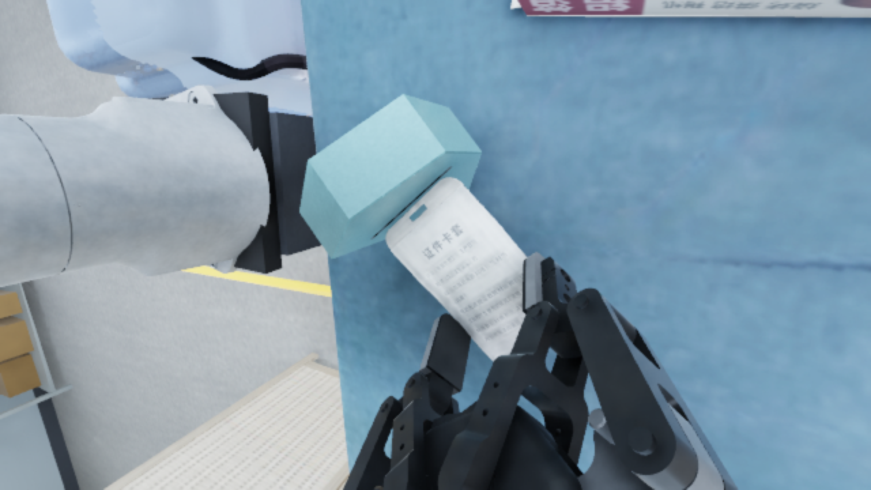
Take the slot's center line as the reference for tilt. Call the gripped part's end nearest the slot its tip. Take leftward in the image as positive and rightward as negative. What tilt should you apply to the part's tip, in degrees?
-7°
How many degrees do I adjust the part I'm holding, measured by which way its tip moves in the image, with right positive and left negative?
7°
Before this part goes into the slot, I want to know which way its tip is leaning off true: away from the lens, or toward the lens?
Toward the lens
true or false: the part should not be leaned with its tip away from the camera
false
